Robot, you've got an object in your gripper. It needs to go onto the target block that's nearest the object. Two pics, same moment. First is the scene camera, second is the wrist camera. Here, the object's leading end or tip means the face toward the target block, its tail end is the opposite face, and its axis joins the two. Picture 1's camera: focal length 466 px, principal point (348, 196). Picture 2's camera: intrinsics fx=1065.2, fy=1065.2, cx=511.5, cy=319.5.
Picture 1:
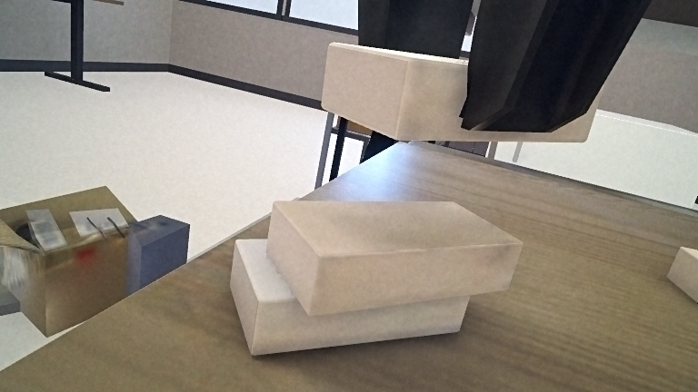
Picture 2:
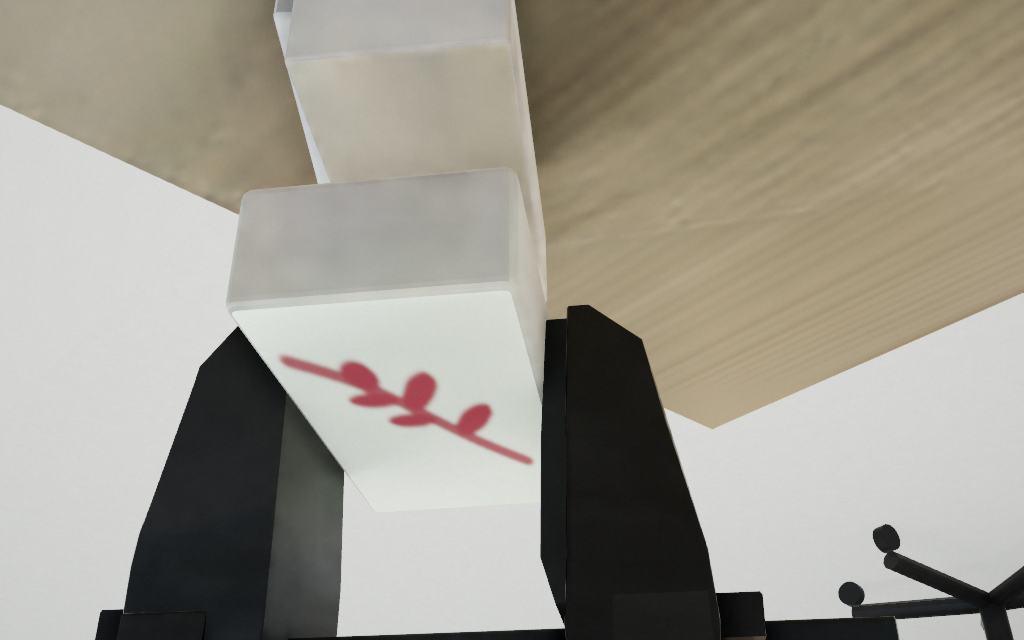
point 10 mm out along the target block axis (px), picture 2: (431, 254)
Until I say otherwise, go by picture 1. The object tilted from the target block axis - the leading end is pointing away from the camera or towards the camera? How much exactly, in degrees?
away, 1.3°
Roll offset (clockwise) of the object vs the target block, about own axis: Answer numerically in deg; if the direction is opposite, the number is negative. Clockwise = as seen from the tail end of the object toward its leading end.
-2.1
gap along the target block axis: 26.1 mm
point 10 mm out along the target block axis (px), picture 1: (411, 185)
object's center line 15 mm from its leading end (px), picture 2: (428, 423)
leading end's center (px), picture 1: (457, 126)
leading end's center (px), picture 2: (433, 317)
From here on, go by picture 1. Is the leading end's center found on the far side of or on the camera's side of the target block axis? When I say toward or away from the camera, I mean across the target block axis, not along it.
far side
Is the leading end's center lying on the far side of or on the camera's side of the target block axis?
far side
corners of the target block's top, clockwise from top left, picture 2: (278, 59), (512, 39), (548, 304), (377, 315)
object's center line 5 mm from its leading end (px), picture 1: (462, 106)
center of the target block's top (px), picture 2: (433, 200)
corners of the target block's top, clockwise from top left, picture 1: (271, 199), (453, 200), (526, 242), (320, 255)
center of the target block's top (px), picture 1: (401, 221)
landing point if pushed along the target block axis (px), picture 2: (439, 164)
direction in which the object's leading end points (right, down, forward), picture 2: [0.00, -0.87, 0.50]
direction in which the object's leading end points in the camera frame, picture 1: [-0.14, 0.93, 0.33]
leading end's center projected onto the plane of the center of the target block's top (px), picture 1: (431, 224)
